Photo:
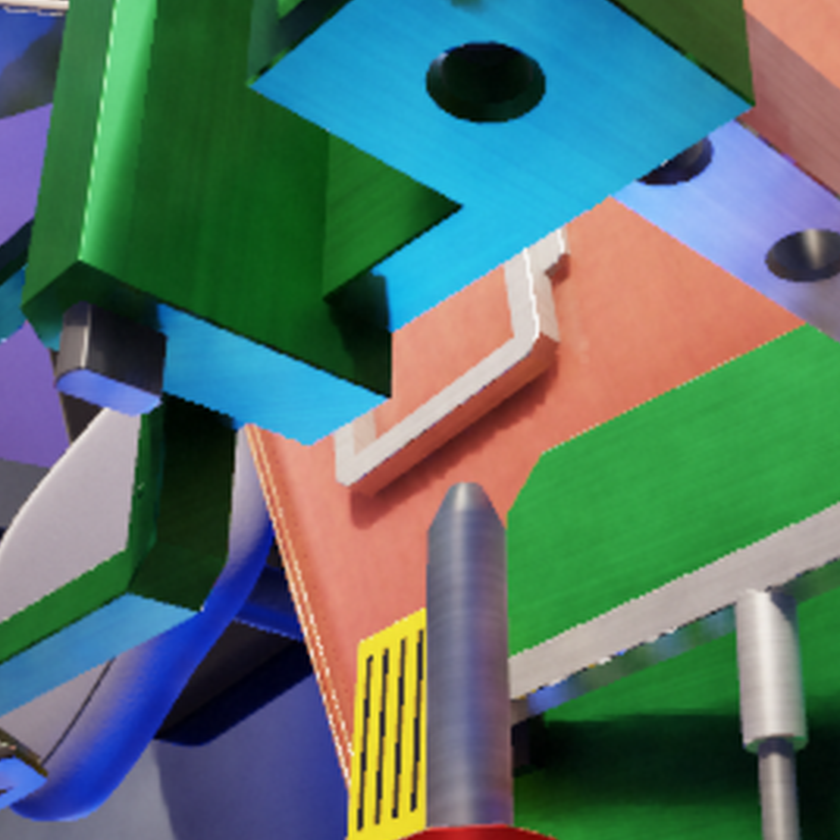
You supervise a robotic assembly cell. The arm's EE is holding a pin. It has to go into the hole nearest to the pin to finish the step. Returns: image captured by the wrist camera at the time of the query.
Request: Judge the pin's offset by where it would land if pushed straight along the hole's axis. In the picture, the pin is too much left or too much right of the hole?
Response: Too much left
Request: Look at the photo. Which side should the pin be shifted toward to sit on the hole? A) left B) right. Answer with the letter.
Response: B
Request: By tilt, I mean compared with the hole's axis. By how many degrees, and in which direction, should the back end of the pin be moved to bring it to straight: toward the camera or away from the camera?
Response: 5°, away from the camera
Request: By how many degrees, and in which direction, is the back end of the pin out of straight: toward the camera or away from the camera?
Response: 5°, toward the camera
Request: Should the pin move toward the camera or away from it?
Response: toward
